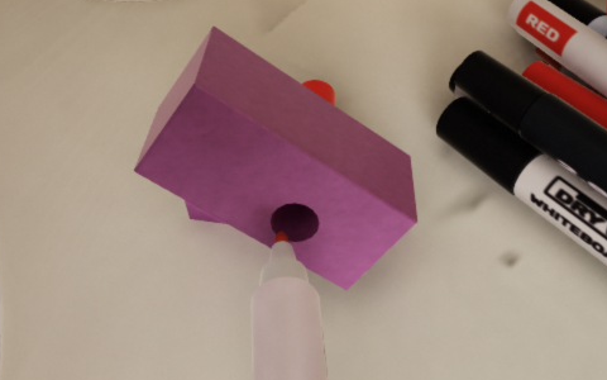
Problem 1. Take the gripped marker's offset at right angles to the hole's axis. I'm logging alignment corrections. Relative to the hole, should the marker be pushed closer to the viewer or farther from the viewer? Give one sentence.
It should be pushed closer to the viewer.
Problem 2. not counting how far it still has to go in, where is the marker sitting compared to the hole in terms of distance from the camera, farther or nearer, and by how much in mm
farther, 1 mm
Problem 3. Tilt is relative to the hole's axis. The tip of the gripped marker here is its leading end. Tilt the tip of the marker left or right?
Right
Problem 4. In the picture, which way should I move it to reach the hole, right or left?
right
